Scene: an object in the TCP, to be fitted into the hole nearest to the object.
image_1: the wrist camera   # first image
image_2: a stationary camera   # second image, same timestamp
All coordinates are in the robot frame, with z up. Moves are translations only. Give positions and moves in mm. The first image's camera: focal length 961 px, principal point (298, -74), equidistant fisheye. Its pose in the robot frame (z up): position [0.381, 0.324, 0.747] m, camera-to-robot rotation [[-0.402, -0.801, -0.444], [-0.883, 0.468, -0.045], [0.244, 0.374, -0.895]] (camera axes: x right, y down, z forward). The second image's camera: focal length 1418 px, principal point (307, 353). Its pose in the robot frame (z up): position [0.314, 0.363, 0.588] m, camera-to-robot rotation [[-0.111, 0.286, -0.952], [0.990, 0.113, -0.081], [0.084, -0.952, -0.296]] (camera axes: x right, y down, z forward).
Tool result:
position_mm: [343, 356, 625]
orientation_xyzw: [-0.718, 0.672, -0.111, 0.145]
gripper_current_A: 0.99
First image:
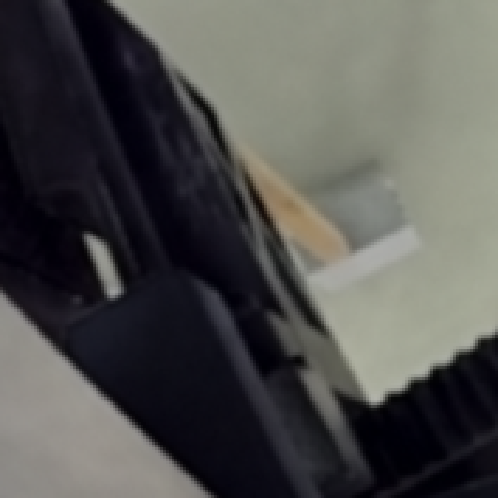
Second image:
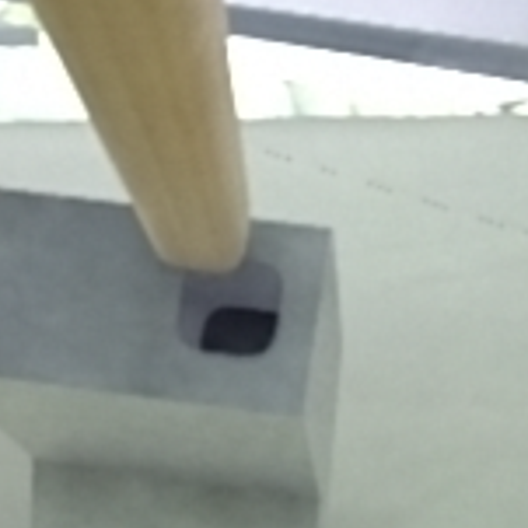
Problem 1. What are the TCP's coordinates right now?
[343, 356, 625]
